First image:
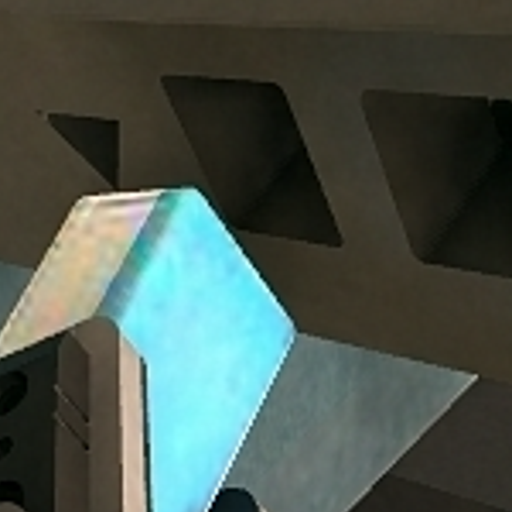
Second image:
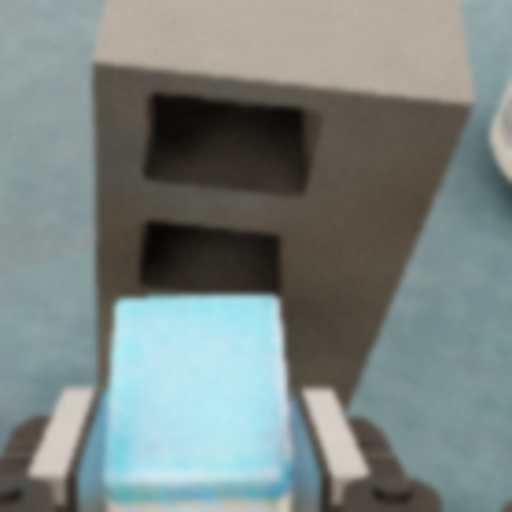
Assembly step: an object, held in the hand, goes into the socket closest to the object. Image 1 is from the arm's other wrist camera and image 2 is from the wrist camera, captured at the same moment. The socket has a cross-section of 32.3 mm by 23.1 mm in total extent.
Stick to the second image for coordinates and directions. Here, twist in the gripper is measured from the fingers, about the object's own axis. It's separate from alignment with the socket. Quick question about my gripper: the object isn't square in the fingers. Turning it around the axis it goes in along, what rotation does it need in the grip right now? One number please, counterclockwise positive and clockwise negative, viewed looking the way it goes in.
-3°
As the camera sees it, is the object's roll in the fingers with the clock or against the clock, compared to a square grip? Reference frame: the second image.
against the clock
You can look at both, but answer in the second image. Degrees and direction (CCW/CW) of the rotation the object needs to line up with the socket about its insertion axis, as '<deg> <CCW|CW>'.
7 CW
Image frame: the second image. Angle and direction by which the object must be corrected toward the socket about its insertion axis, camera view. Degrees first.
7° clockwise
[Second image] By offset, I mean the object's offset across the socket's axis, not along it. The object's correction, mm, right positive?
1.8 mm
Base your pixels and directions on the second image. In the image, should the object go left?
No
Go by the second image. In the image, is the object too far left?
Yes
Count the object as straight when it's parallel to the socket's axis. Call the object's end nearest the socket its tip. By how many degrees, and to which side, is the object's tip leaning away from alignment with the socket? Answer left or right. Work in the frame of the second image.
4 degrees, left
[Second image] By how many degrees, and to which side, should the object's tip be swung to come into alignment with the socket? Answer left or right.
4 degrees, right
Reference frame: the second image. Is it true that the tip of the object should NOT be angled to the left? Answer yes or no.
yes
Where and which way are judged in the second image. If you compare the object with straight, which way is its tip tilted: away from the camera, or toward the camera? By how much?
Away from the camera, 7 degrees
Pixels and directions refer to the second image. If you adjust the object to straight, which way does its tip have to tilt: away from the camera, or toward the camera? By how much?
Toward the camera, 7 degrees
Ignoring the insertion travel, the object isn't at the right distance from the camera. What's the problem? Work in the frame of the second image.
It's too close to the camera.
